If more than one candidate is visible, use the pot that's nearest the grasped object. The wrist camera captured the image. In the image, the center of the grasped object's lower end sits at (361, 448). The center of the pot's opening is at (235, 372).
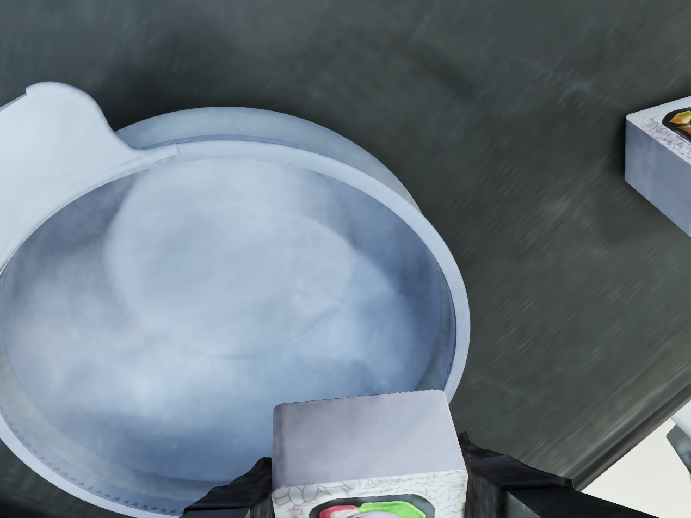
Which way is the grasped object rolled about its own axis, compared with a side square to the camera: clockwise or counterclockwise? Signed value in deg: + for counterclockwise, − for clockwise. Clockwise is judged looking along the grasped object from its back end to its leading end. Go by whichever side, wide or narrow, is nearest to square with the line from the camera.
-3
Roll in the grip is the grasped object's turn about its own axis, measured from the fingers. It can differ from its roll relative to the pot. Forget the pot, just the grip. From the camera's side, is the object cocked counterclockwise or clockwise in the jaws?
counterclockwise
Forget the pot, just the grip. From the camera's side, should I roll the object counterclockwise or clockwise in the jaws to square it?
clockwise
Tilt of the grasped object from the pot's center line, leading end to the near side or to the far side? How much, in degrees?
0°
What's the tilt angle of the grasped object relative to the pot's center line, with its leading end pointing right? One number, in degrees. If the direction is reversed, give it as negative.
4
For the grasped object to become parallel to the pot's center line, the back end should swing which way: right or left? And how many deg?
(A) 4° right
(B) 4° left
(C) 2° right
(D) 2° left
A
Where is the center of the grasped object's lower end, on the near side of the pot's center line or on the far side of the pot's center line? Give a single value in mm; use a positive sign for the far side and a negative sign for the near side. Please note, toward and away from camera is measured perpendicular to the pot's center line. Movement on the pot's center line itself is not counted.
14
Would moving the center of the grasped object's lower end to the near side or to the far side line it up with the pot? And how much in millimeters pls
14 mm to the near side
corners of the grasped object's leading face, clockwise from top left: (272, 402), (445, 386), (439, 488), (288, 503)
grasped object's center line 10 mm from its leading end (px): (366, 484)
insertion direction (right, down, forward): [-0.15, -0.54, 0.82]
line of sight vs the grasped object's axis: 51°
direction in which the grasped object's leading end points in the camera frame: [-0.08, -0.56, 0.83]
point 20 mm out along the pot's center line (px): (235, 435)
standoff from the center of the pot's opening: 18 mm
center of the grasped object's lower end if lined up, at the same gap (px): (235, 427)
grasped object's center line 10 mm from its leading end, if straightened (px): (369, 484)
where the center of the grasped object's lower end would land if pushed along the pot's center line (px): (350, 395)
